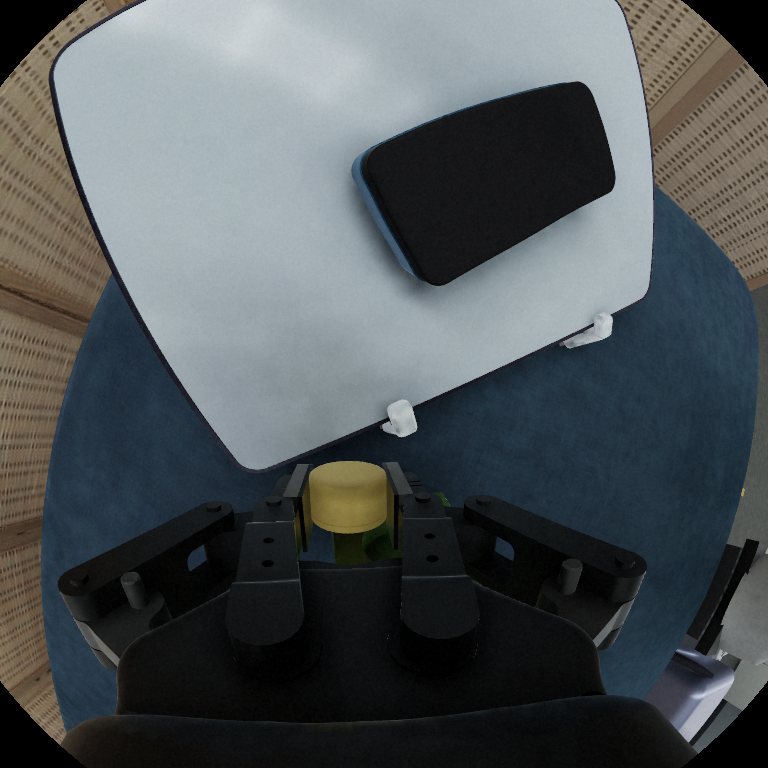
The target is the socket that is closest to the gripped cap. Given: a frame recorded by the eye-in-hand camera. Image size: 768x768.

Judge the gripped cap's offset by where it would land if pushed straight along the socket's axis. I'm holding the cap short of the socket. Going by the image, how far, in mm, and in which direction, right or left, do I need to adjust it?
22 mm, right

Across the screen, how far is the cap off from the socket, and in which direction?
22 mm to the left

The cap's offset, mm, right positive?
-22 mm

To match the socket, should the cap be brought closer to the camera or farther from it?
Closer

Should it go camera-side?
Yes.

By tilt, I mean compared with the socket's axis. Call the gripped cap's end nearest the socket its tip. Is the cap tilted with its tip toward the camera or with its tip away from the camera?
It's tilted 14° with its tip toward the camera.

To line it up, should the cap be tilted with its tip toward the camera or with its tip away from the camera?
Tilt it 14° with its tip away from the camera.

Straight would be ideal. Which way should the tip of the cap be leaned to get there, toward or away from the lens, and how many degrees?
Away from the lens, 14°
